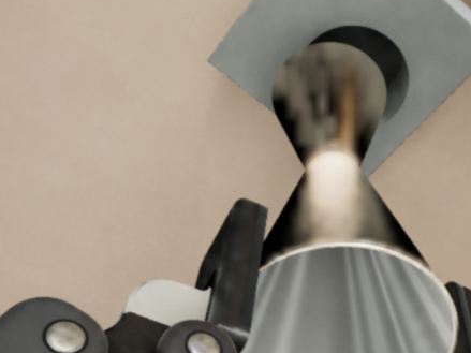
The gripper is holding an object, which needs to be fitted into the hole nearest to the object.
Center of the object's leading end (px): (329, 96)
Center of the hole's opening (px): (352, 80)
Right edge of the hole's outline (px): (408, 86)
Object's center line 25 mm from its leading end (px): (330, 129)
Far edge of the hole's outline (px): (346, 132)
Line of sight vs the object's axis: 24°
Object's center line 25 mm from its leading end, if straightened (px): (325, 123)

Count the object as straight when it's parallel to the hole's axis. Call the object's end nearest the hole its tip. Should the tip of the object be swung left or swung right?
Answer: It should be swung right.

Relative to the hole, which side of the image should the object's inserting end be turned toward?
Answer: Right

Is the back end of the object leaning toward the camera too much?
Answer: No

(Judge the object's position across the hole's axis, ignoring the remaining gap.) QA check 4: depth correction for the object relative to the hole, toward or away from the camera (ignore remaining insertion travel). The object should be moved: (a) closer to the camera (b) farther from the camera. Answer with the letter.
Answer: a

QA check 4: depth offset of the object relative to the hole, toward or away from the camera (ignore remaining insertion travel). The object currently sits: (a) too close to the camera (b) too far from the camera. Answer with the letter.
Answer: b
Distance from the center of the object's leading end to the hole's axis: 0.76 cm
